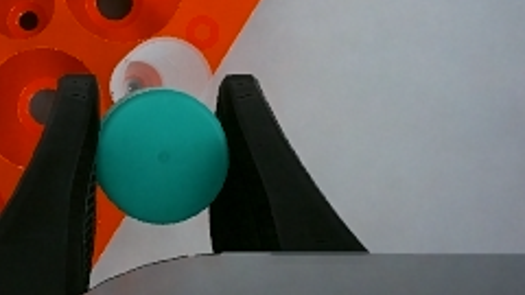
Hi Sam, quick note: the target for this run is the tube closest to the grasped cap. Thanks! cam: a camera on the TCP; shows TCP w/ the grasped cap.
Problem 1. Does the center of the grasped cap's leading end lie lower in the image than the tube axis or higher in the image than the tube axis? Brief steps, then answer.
Leading end at (157, 153), tube at (166, 83)
Gap along the axis ≈ 16.7 mm
Pushed straight on, it lands at (149, 147)
Its miss has a component of 64.1 px toward the bottom of the picture
Scale that way ≈ 5.65 px/mm
Offset = 64.1 / 5.65 = 11.3 mm
So: lower
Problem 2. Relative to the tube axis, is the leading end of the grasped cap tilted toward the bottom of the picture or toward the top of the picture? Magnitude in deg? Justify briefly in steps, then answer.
Leading end at (157, 153)
10 mm back along its center line: (162, 157)
If it were straight, that would be at (163, 157)
The difference has a component of 0.4 px toward the top of the picture
At about 6.72 px/mm, that's 0.4 / 6.72 = 0.1 mm
Its rear end leans asin(0.1 / 10) = 1° that way, so its leading end points toward the bottom of the picture
So: 1 degree down
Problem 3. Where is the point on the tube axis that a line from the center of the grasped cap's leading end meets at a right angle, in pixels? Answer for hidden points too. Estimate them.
(176, 82)
